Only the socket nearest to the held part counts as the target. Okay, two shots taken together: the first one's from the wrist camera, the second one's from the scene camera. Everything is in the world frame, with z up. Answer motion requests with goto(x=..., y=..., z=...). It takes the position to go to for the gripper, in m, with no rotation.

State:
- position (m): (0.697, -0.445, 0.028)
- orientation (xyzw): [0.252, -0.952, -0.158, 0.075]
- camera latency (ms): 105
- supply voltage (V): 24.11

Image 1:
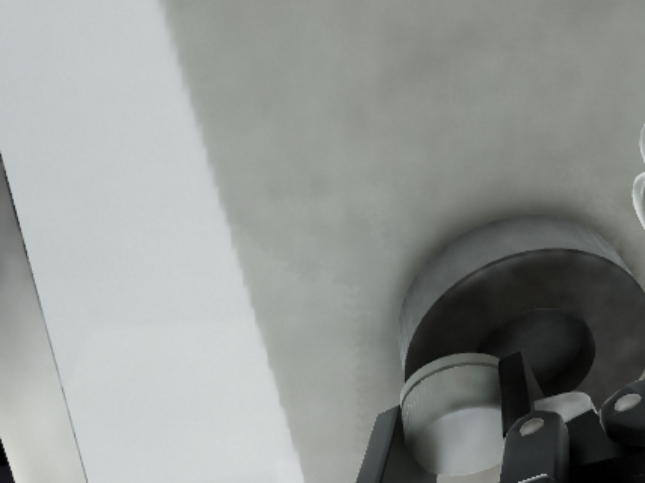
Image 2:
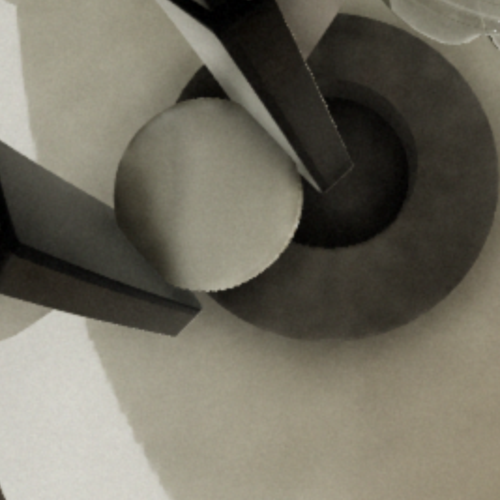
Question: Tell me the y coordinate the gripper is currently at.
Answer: -0.445
